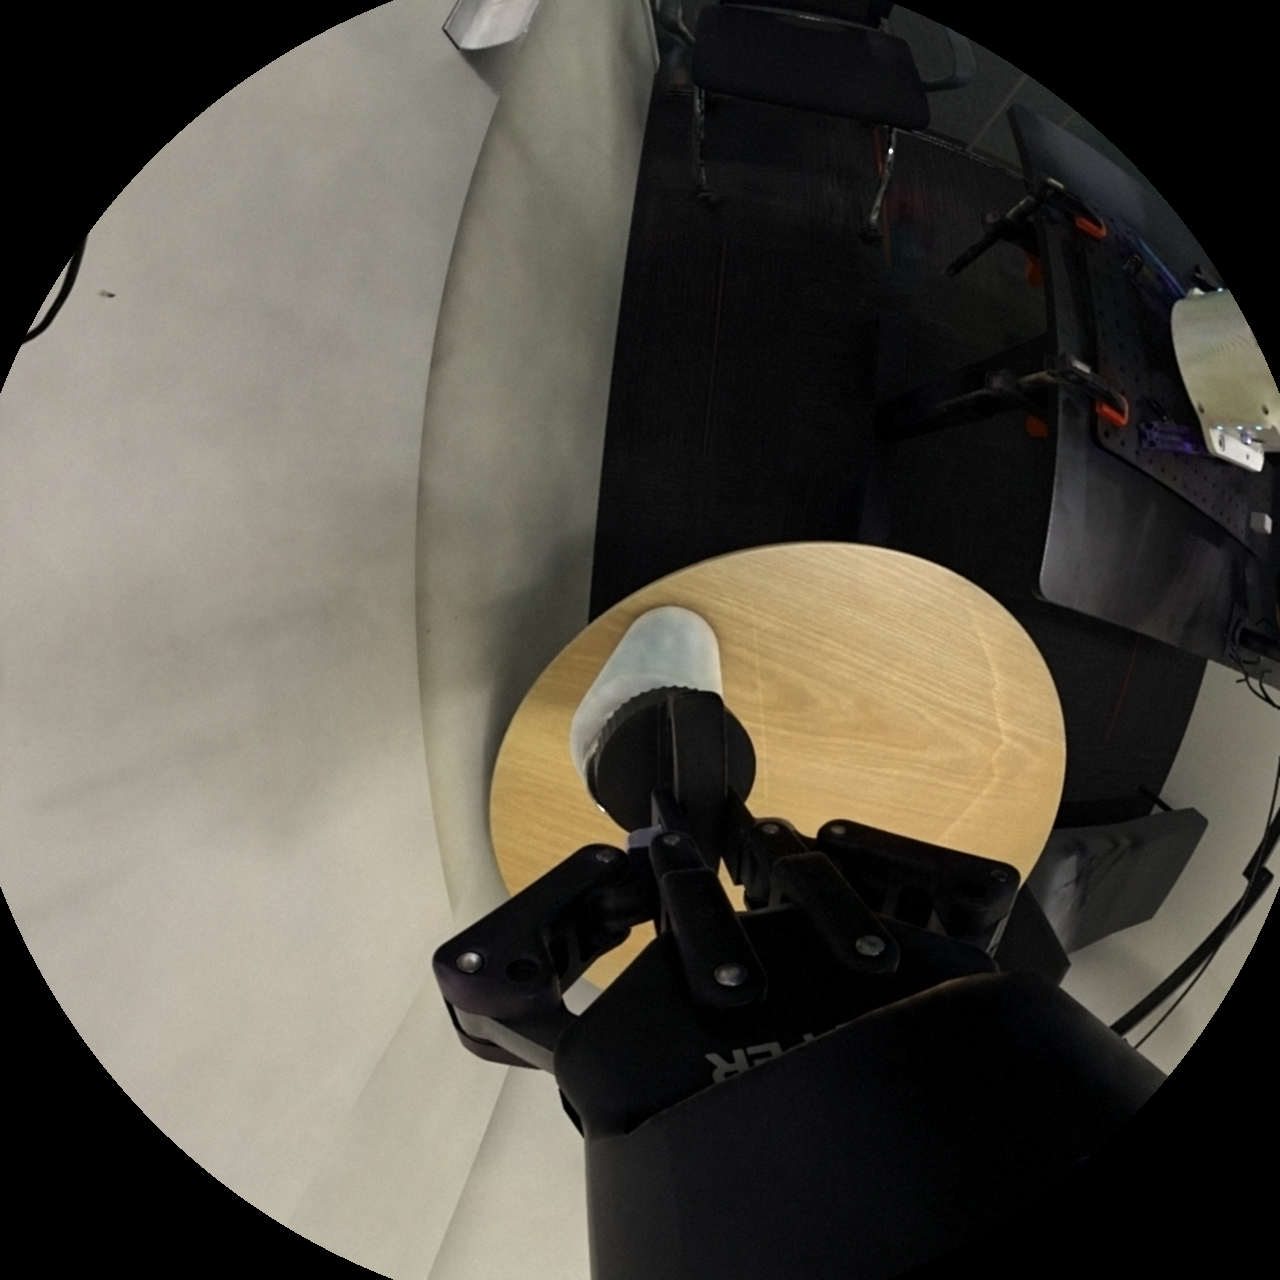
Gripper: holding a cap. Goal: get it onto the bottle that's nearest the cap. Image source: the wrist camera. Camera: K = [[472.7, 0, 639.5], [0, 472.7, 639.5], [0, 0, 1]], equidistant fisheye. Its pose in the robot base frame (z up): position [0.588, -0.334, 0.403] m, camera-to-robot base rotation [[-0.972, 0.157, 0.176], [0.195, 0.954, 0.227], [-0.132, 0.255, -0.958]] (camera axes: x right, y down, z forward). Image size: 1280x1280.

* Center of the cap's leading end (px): x=670, y=757
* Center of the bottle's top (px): x=638, y=782
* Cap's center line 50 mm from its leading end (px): x=692, y=812
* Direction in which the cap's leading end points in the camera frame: [-0.10, -0.17, 0.98]
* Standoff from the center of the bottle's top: 11.3 mm
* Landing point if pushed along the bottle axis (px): x=672, y=746
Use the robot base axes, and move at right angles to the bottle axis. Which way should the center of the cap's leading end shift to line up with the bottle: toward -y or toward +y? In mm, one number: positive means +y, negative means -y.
18.2
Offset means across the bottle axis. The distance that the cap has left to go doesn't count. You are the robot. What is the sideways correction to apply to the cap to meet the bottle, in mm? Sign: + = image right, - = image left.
-12.7 mm
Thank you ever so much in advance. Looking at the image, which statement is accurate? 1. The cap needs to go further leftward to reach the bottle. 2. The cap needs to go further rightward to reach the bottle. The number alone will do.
1
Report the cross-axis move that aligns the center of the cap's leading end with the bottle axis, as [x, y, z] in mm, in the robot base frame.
[20.4, 18.2, 0.0]
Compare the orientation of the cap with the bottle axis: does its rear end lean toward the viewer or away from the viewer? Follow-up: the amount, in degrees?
Toward, 7°
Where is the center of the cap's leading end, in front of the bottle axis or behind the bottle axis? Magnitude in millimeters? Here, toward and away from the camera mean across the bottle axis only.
In front, 24.2 mm
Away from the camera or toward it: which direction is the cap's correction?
Away from the camera.
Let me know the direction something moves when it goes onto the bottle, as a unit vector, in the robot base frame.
[0.00, 0.00, -1.00]
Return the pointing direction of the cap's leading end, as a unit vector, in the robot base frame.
[0.24, 0.04, -0.97]
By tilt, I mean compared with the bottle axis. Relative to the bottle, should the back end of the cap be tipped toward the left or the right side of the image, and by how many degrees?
Toward the left side, 12 degrees
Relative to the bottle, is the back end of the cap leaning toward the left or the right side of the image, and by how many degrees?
Toward the right side, 12 degrees
